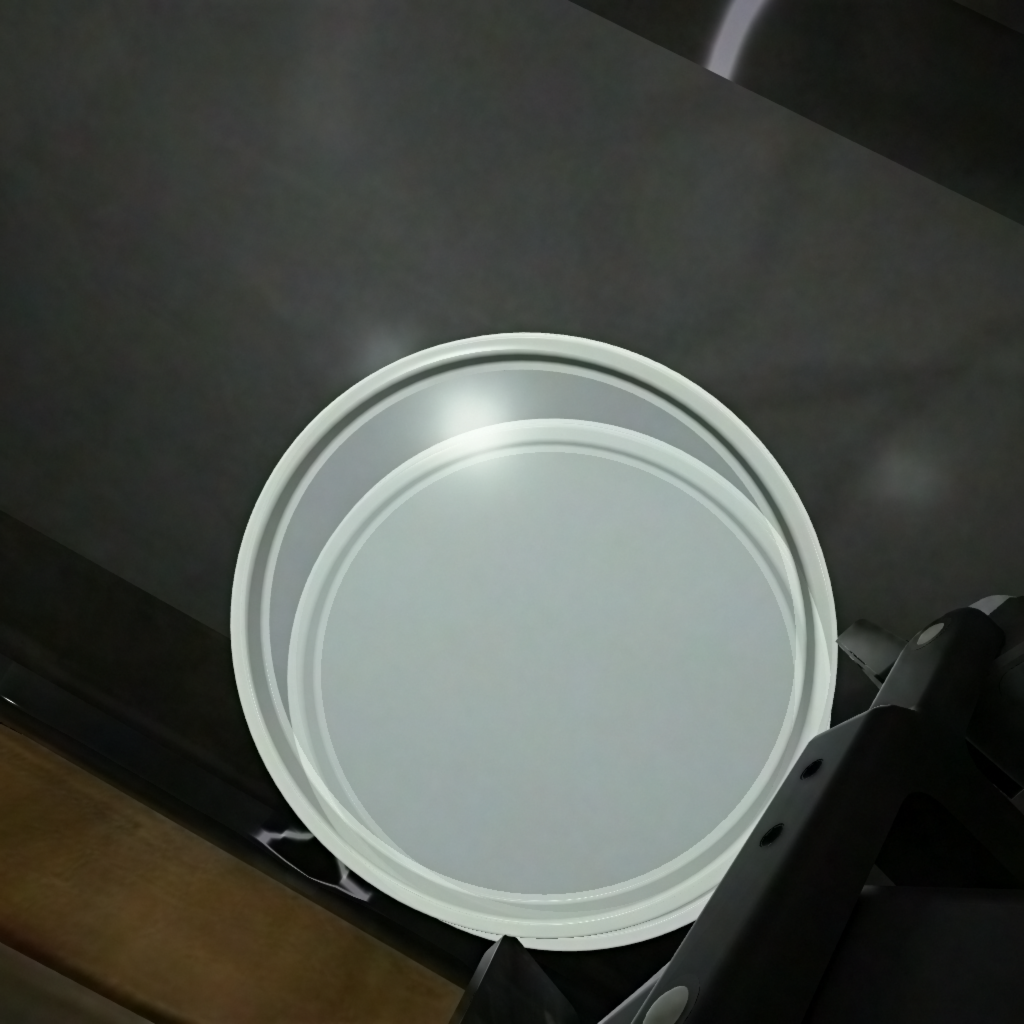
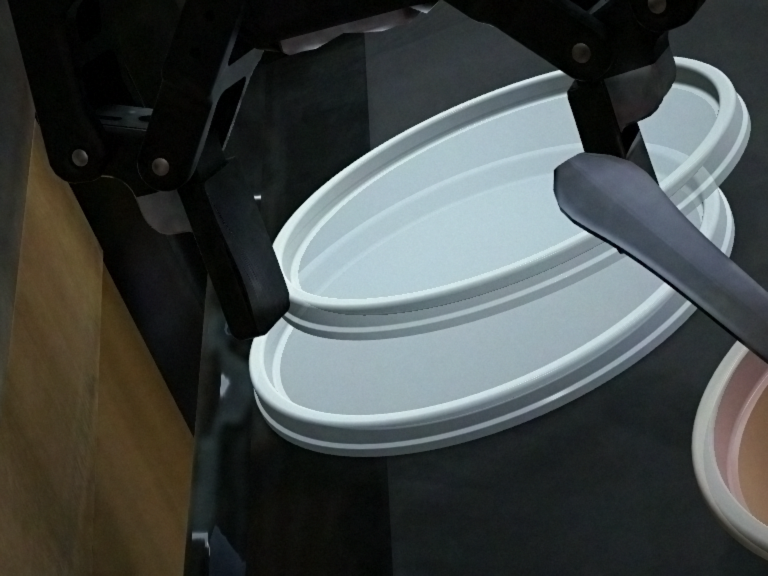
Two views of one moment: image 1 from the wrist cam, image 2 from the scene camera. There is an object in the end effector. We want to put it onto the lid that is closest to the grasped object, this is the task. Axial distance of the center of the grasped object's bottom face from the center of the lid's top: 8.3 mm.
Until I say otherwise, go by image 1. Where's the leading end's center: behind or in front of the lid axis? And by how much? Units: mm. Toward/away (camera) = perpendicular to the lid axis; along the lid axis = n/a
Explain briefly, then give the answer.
Image 1: leading end at [518, 635], lid at [547, 698]
Image 2: leading end at [508, 203], lid at [478, 272]
Let g be the gap along the axis, d the offset away from image 1's camera, and s the offset to the right in image 1
s ≈ -9.2 mm
In image 1 it looks -11.1 mm out along the axis: 0.36 g + 0.93 d + 0.08 s = -11.1
In image 2 it looks 12.2 mm out along the axis: 0.9 g - 0.05 d - 0.43 s = 12.2
Solving: g = 8.4 mm, d = -14.4 mm
So: 14.4 mm in front
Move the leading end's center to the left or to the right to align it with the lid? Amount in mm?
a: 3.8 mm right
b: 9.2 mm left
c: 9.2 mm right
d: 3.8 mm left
c
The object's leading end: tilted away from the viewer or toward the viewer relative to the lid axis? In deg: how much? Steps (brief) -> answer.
If it were straight, the object would be seen about 17° from end-on
It's seen about 17° from end-on
Its tail end leans 17 - 17 = 0°
So: 0°
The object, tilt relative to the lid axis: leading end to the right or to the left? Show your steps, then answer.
Leading end at [518, 635]
10 mm back along its center line: [510, 648]
If it were straight, that would be at [513, 649]
The difference has a component of 3.3 px to the left
At about 5.29 px/mm, that's 3.3 / 5.29 = 0.6 mm
Its tail end leans asin(0.6 / 10) = 3° that way, so its leading end points to the right
So: right
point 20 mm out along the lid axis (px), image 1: [541, 736]
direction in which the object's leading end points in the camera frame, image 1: [0.17, -0.07, 0.98]
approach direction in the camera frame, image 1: [0.11, -0.10, 0.99]
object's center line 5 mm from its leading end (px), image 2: [500, 185]
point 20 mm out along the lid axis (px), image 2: [447, 201]
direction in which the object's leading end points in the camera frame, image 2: [0.38, 0.85, 0.37]
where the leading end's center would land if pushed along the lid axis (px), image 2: [520, 232]
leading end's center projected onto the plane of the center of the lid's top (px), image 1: [522, 624]
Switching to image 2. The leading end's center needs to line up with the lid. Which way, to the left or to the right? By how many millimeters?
13.0 mm left
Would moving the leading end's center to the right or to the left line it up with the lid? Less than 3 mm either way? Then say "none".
left
